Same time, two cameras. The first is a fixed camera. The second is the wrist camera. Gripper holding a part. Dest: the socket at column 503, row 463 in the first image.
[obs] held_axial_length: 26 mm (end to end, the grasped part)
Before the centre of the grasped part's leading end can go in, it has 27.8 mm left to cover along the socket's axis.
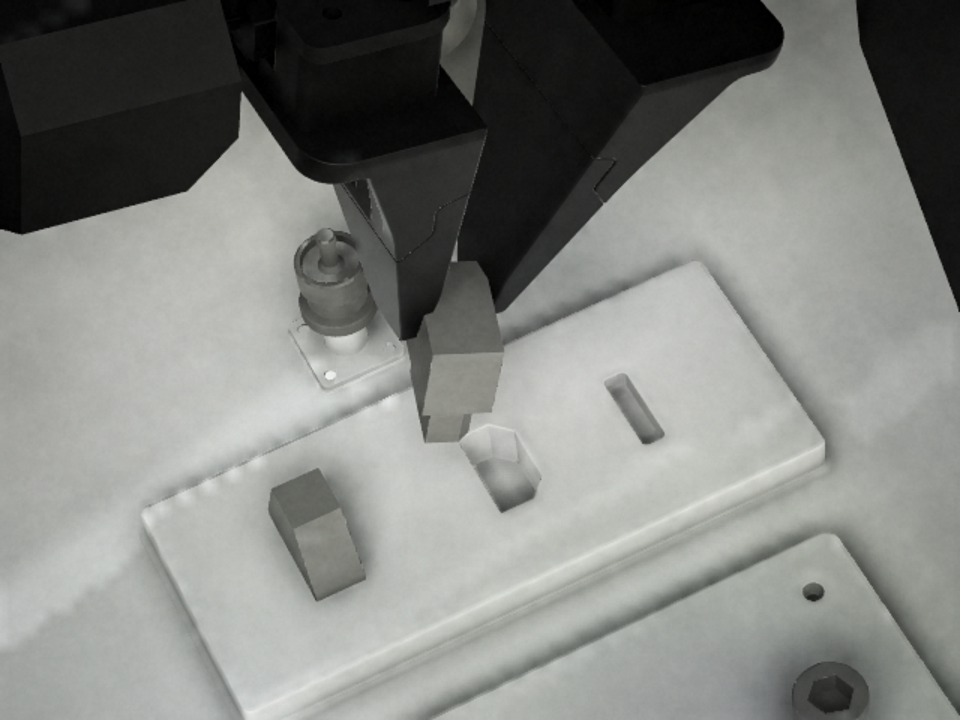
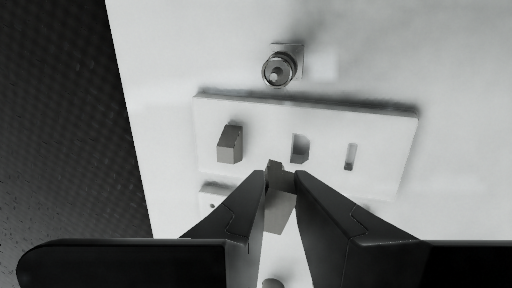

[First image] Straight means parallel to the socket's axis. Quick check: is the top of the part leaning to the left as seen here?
No.
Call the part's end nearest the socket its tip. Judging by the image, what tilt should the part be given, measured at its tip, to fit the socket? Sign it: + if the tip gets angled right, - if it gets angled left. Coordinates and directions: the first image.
13°
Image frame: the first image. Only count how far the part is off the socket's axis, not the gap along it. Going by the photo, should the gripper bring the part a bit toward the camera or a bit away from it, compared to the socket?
A bit away from the camera, 4.7 mm.
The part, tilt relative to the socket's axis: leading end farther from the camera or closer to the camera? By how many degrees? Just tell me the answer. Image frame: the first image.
4° closer
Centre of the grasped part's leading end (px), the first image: [439, 406]
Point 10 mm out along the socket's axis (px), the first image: [498, 432]
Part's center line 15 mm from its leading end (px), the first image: [450, 349]
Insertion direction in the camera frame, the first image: [0.09, 0.58, 0.81]
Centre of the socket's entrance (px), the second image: [300, 149]
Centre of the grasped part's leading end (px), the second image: [271, 175]
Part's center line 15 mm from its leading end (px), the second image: [273, 195]
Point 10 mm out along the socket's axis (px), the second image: [298, 158]
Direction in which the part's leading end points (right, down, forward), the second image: [0.00, -0.45, 0.89]
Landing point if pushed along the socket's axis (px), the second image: [281, 149]
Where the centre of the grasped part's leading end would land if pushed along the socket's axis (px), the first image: [454, 492]
